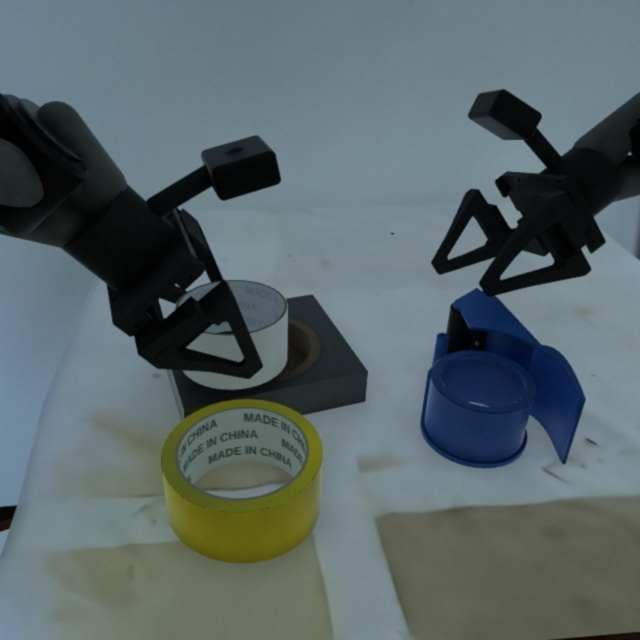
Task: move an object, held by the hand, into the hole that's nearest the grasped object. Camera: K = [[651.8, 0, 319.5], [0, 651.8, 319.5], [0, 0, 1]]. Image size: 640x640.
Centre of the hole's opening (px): (258, 345)
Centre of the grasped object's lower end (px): (234, 357)
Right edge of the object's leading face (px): (287, 355)
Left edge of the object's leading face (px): (180, 359)
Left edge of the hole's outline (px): (205, 347)
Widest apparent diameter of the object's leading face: 107 px
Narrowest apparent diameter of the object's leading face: 60 px
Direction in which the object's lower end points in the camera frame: [-0.03, 0.85, 0.52]
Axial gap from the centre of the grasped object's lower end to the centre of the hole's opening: 0.003 m
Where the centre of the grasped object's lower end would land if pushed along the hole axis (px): (234, 360)
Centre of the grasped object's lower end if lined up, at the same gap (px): (258, 342)
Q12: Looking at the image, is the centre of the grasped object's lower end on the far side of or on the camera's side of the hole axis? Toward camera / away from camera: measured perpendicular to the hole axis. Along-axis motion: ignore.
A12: Camera's side
